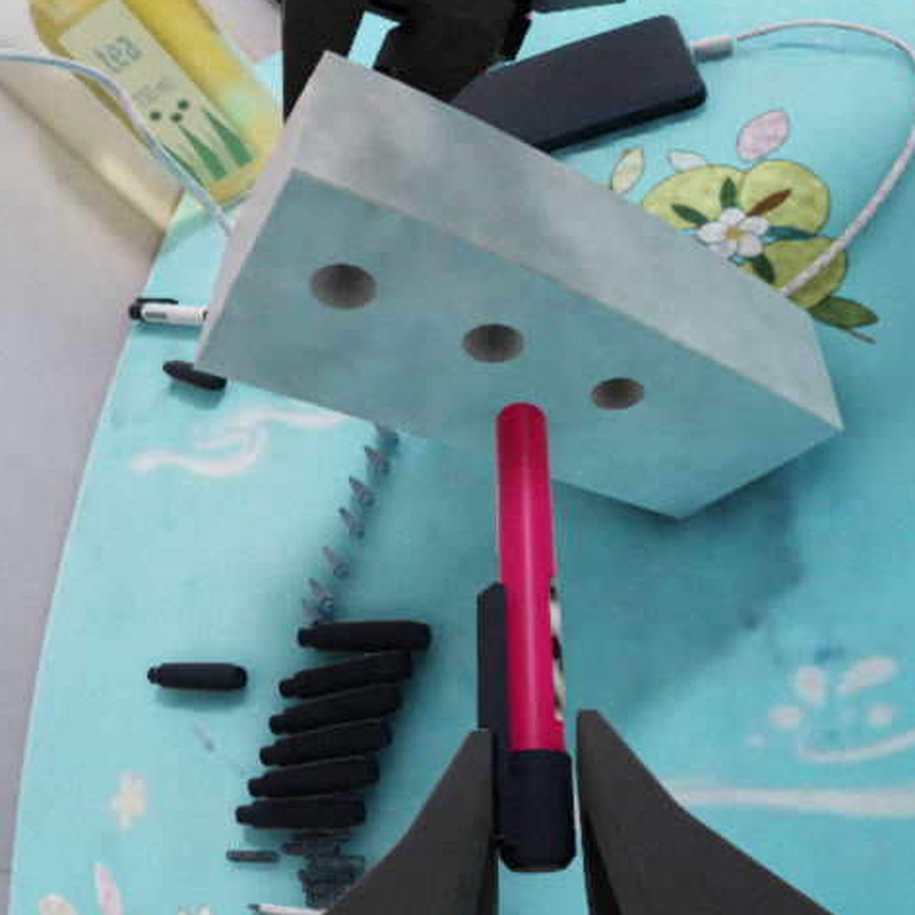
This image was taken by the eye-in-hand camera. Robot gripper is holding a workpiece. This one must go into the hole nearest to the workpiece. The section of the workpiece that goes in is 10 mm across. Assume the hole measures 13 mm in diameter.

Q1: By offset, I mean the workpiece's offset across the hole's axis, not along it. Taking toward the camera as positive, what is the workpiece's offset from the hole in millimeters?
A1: -1.7 mm
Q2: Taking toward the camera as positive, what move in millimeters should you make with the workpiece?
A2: 1.7 mm
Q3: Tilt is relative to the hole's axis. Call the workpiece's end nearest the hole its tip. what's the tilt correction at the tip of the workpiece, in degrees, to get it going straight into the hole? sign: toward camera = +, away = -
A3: +8°
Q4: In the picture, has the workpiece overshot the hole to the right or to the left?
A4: It has overshot to the right.
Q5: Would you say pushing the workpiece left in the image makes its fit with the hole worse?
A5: No
